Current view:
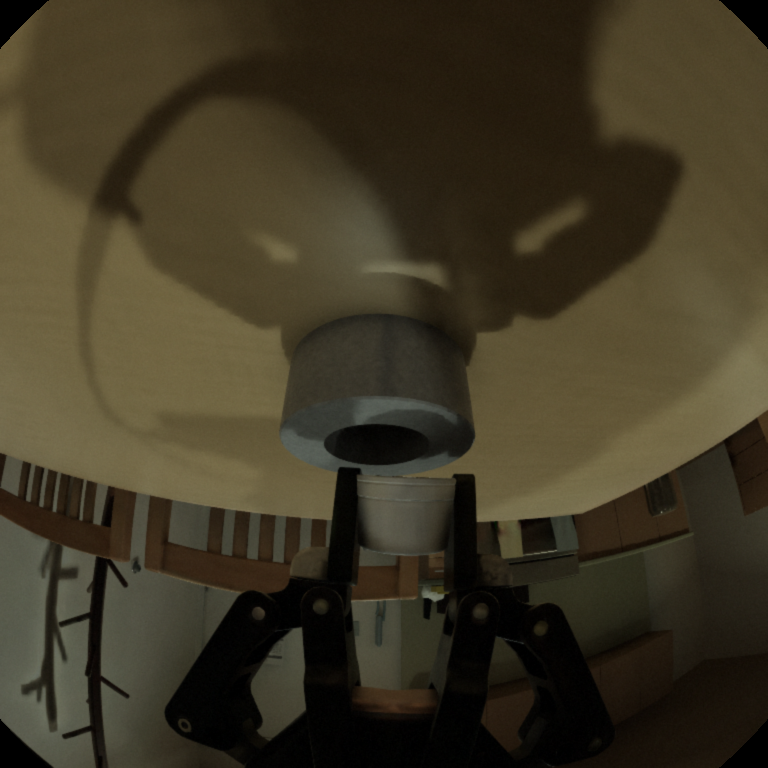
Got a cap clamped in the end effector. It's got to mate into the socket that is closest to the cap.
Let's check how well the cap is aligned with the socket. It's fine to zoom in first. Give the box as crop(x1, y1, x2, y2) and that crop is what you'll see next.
crop(250, 380, 520, 650)
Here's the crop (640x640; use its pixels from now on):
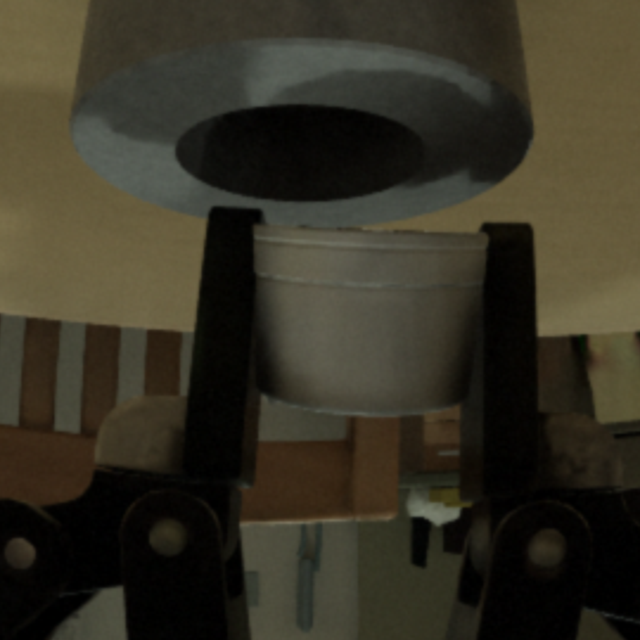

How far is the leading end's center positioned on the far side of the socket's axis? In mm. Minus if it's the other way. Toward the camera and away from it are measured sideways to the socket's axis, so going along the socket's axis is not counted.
0

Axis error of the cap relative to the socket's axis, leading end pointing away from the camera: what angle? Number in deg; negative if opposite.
-18

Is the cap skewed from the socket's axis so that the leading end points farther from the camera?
no
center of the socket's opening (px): (301, 159)
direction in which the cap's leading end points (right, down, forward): [0.05, -0.97, 0.25]

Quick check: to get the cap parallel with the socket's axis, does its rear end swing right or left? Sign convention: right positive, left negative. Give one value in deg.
3
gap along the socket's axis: 10 mm
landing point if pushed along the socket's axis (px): (368, 160)
